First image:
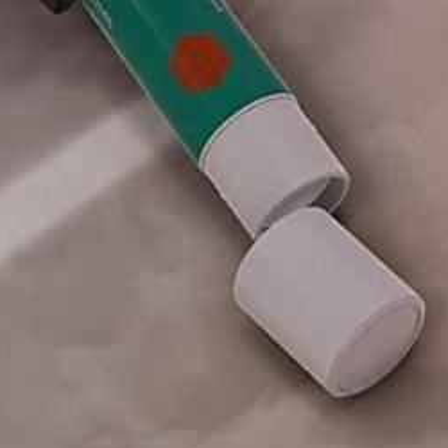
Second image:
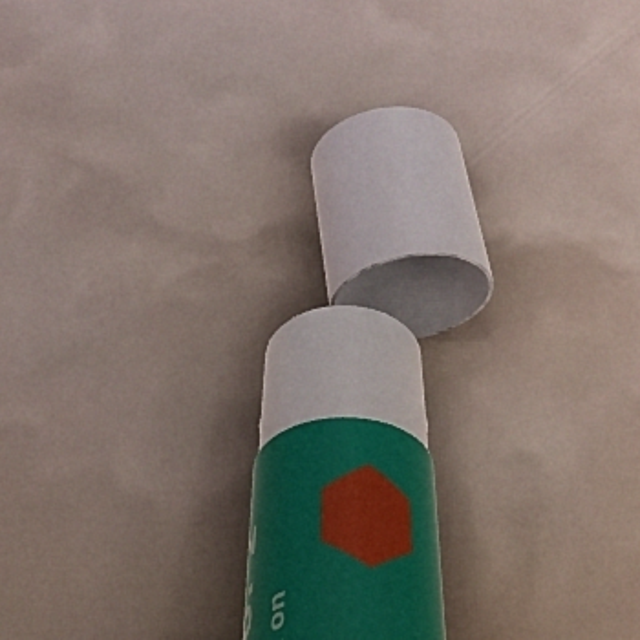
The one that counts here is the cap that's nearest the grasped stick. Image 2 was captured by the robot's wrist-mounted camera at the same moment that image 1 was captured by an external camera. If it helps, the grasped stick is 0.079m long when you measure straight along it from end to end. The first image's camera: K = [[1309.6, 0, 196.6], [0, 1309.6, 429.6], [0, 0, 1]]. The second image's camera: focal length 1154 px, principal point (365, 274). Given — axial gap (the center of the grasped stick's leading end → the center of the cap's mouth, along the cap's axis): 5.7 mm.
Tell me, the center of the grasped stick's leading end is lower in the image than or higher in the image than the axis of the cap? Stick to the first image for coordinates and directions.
higher

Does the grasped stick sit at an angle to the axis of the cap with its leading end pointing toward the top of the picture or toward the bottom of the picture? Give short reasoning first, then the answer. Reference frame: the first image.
Leading end at (303, 211)
30 mm back along its center line: (203, 73)
If it were straight, that would be at (188, 107)
The difference has a component of 35.0 px toward the top of the picture
At about 6.13 px/mm, that's 35.0 / 6.13 = 5.7 mm
Its rear end leans asin(5.7 / 30) = 11° that way, so its leading end points toward the bottom of the picture
Answer: down

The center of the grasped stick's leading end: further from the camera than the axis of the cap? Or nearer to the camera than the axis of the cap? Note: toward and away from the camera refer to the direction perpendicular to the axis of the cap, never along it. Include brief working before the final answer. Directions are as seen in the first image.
The first image: leading end at (303, 211), cap at (282, 259)
The second image: leading end at (343, 356), cap at (412, 299)
Let g be the gap along the axis, d the offset away from the first image's camera, and s the offset downward in the first image
s ≈ -7.6 mm
In the first image it looks 2.7 mm out along the axis: 0.87 g - 0.48 d - 0.01 s = 2.7
In the second image it looks 5.0 mm out along the axis: 0.86 g + 0.44 d + 0.26 s = 5.0
Solving: g = 5.7 mm, d = 4.8 mm
Answer: further

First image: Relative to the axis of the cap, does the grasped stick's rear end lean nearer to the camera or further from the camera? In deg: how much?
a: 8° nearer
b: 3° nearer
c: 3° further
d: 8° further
a

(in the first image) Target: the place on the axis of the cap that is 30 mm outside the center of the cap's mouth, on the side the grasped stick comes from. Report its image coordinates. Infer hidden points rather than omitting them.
(165, 149)

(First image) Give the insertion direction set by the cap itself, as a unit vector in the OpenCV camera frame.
[0.61, 0.66, -0.44]

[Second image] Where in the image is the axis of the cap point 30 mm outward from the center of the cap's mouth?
(458, 544)

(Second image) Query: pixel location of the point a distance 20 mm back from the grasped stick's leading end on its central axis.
(343, 504)

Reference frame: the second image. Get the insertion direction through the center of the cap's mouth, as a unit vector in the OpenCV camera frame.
[-0.14, -0.83, 0.53]

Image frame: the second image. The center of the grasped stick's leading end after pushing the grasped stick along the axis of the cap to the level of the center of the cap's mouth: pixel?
(337, 314)

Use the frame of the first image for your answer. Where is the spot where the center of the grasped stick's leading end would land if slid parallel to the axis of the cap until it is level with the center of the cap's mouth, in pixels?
(327, 233)

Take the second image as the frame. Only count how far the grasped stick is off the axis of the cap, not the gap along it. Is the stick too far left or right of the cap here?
left

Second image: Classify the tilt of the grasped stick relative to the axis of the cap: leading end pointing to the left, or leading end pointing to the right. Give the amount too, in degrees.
6° right

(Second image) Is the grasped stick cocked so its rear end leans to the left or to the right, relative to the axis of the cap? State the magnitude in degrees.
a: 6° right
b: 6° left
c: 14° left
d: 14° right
b
